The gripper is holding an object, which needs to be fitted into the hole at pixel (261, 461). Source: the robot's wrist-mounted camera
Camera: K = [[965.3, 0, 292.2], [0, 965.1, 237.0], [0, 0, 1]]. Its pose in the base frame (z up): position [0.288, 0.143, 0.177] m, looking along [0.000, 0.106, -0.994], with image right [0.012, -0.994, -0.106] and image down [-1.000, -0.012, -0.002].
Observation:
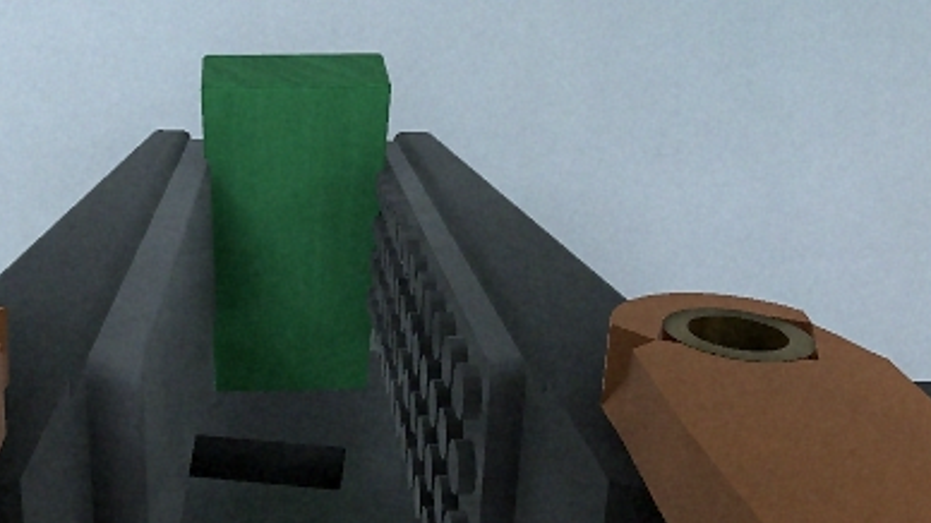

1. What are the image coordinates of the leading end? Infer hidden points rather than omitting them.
(289, 371)
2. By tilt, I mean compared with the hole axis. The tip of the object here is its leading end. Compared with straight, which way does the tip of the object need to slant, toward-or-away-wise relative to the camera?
Toward the camera
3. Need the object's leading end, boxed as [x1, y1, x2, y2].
[214, 349, 366, 394]
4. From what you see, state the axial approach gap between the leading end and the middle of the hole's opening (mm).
5.5
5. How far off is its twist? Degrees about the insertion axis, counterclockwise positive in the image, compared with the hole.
+10
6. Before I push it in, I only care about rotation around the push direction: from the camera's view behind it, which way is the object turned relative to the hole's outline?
Counterclockwise
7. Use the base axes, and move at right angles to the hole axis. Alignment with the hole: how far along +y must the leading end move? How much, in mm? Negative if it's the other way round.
2.1
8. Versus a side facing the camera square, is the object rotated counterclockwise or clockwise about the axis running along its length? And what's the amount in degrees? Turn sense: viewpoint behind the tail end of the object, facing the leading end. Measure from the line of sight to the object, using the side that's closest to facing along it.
3° counterclockwise
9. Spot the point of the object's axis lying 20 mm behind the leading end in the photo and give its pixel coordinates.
(291, 245)
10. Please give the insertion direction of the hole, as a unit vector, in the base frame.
[-0.91, 0.04, -0.41]
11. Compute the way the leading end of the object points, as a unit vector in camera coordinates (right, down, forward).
[-0.01, 0.81, 0.59]
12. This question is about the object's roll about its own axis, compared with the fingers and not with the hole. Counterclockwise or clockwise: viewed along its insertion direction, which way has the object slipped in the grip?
It has slipped counterclockwise in the grip.
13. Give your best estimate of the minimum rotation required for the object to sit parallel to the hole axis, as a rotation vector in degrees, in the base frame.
[0, 12, 1]
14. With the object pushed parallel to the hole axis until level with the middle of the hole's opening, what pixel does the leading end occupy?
(289, 407)
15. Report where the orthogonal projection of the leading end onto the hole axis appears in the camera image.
(261, 422)
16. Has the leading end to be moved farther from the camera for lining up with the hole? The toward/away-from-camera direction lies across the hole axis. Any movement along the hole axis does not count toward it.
no
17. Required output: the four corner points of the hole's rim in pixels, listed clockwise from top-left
(188, 433), (346, 447), (340, 490), (172, 475)
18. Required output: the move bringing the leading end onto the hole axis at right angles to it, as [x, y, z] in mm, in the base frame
[-4.6, 2.1, 10.5]
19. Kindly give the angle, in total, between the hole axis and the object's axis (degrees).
12
